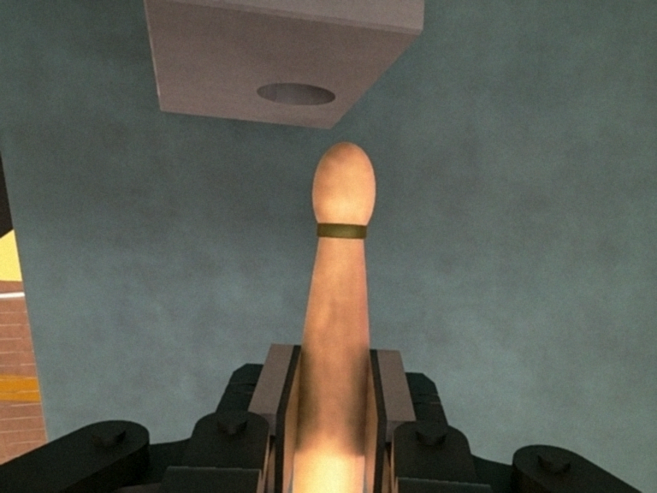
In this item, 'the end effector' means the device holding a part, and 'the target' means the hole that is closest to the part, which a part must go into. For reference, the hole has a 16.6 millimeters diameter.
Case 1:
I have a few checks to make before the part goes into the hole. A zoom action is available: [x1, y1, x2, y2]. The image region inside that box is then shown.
[190, 40, 530, 380]
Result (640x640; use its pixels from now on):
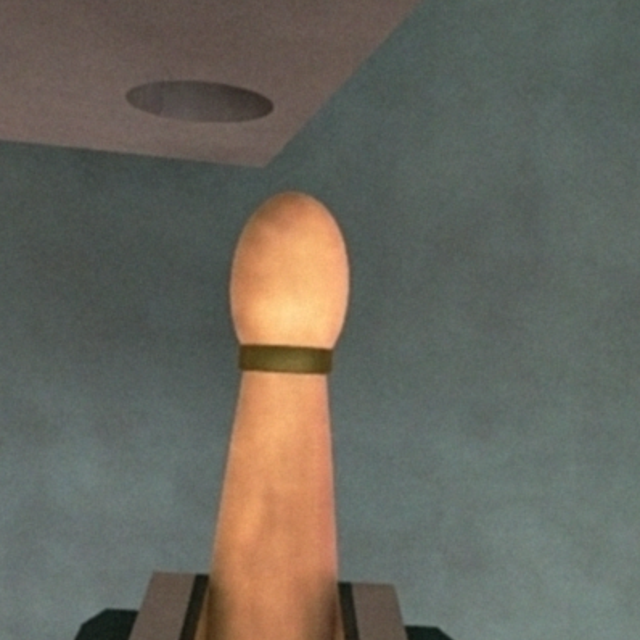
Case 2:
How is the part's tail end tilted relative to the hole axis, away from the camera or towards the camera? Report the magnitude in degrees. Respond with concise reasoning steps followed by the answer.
Leading end at (294, 193)
50 mm back along its center line: (270, 621)
If it were straight, that would be at (268, 626)
The difference has a component of 3.5 px away from the camera
At about 1.07 px/mm, that's 3.5 / 1.07 = 3.3 mm
Its tail end leans asin(3.3 / 50) = 4° that way, so its leading end points towards the camera
So: 4° away
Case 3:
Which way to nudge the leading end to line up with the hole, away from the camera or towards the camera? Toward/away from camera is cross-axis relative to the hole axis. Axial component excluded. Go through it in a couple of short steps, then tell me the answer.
Leading end at (294, 193), hole at (199, 103)
Gap along the axis ≈ 8.0 mm
Pushed straight in, it lands at (298, 125)
Its miss has a component of 15.6 px away from the camera
Scale that way ≈ 2.35 px/mm
Offset = 15.6 / 2.35 = 6.6 mm
So: towards
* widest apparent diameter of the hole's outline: 149 px
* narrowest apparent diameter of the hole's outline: 41 px
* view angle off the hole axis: 74°
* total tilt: 4°
